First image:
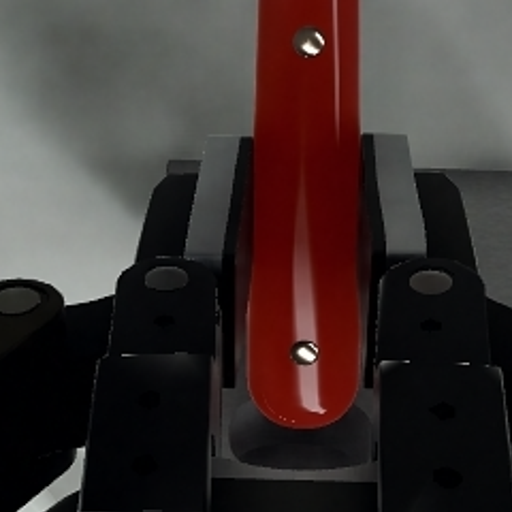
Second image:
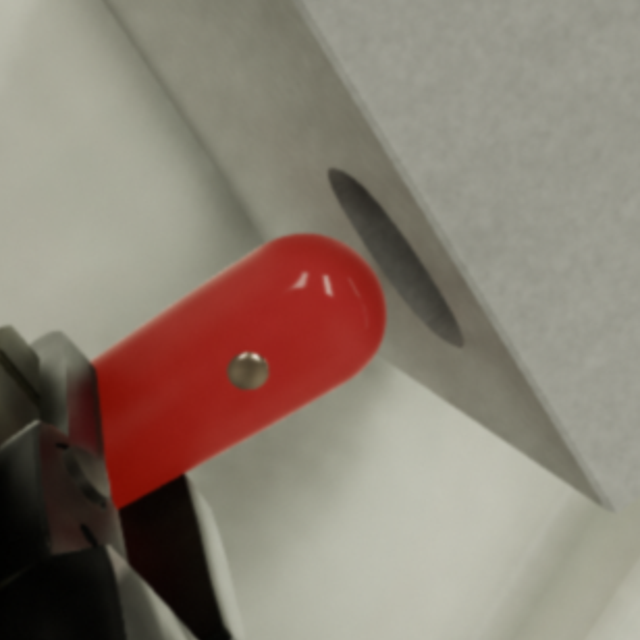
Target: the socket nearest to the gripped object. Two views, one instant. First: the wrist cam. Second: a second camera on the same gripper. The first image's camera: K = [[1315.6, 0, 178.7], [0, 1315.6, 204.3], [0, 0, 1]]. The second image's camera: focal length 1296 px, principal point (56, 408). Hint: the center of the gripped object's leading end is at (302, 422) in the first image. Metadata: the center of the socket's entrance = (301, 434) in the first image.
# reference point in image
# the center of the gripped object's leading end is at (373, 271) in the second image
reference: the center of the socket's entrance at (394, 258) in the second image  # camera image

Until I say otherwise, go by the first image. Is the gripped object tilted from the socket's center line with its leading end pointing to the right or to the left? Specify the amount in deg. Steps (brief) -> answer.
Leading end at (302, 422)
50 mm back along its center line: (306, 138)
If it were straight, that would be at (316, 189)
The difference has a component of 12.5 px to the left
At about 6.88 px/mm, that's 12.5 / 6.88 = 1.8 mm
Its back end leans asin(1.8 / 50) = 2° that way, so its leading end points to the right
Answer: 2° right

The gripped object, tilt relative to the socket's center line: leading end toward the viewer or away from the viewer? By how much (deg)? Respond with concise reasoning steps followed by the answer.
If it were straight, the gripped object would be seen about 41° from end-on
It's seen about 58° from end-on
Its back end leans 58 - 41 = 17° away from the viewer, so its leading end points toward the viewer
Answer: 17° toward
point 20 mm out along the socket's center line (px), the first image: (306, 351)
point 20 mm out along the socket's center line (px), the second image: (246, 367)
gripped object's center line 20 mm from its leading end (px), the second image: (220, 365)
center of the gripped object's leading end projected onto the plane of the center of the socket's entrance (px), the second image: (393, 257)
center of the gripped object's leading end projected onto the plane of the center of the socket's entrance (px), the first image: (301, 432)
